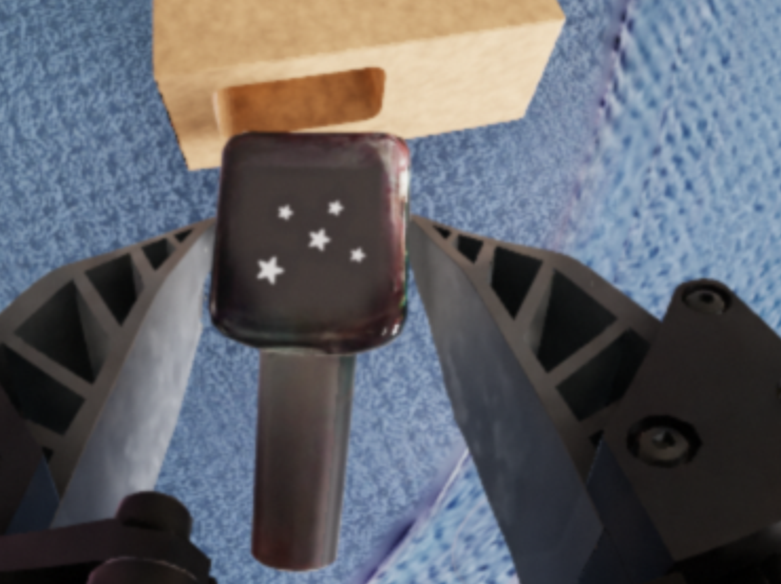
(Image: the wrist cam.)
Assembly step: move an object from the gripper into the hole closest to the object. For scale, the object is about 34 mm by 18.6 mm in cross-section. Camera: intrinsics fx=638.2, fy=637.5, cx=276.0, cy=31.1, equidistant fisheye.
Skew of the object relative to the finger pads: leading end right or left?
right
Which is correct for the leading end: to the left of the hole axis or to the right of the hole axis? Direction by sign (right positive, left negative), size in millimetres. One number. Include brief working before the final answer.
Leading end at (319, 145), hole at (300, 105)
Gap along the axis ≈ 12.4 mm
Pushed straight in, it lands at (309, 92)
Its miss has a component of 10.9 px right
Scale that way ≈ 4.95 px/mm
Offset = 10.9 / 4.95 = 2.2 mm
So: 2.2
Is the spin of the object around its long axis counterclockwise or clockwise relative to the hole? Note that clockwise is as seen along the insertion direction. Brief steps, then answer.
Across its leading end, its midline runs from (235, 144) to (406, 144)
Matched to the hole, that would run from (233, 141) to (405, 148)
So it's rolled about 8° counterclockwise
So: counterclockwise
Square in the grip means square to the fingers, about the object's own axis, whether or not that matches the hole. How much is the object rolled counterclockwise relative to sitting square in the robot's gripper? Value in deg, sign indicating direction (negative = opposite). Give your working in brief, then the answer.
Across its leading end, its midline runs from (235, 144) to (406, 144)
Square in the fingers, that would run from (233, 140) to (405, 148)
So it's rolled about 8° counterclockwise
So: 8
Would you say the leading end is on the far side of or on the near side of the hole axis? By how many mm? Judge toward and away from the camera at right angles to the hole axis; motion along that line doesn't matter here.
4.2 mm to the near side
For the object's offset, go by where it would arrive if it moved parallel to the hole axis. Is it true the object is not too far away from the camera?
Yes
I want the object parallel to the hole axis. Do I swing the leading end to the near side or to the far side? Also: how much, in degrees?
14° to the far side
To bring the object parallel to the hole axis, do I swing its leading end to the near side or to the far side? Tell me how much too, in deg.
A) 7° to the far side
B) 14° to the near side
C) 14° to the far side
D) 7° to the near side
C
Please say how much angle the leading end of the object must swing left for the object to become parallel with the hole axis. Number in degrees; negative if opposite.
13
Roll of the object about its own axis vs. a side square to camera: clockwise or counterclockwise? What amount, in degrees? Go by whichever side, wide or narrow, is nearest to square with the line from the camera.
8° counterclockwise
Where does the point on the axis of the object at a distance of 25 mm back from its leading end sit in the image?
(312, 277)
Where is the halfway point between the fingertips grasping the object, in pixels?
(312, 227)
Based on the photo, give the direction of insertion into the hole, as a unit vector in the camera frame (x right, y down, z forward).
[-0.13, -0.75, 0.64]
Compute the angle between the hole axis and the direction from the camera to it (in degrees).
57
